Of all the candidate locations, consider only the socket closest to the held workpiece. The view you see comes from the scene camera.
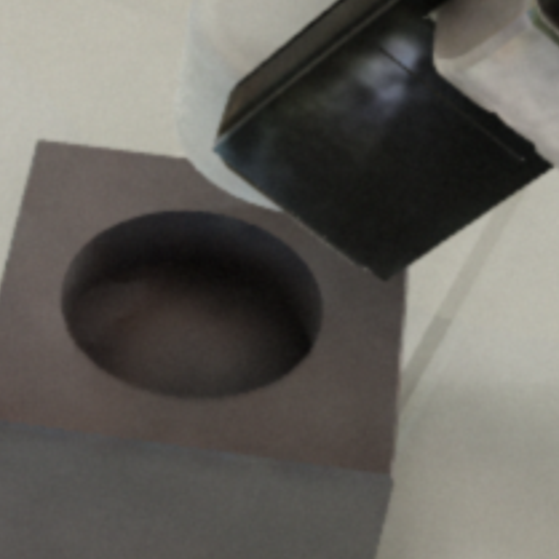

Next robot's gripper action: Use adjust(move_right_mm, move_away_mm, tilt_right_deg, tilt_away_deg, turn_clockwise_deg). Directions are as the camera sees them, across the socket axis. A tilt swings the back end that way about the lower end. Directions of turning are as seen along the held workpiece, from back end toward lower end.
adjust(-9.0, -5.6, -1, -1, 0)

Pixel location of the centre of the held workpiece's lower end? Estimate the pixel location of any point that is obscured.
(305,126)

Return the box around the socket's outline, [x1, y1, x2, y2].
[60, 210, 322, 398]

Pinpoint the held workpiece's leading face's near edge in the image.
(296,216)

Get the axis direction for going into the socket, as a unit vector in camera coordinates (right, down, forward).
[-0.01, 0.64, 0.77]

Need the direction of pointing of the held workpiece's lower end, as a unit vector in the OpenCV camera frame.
[-0.03, 0.65, 0.76]

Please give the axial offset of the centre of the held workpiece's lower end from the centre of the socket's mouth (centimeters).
1.99

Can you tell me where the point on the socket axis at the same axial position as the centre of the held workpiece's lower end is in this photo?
(207,153)
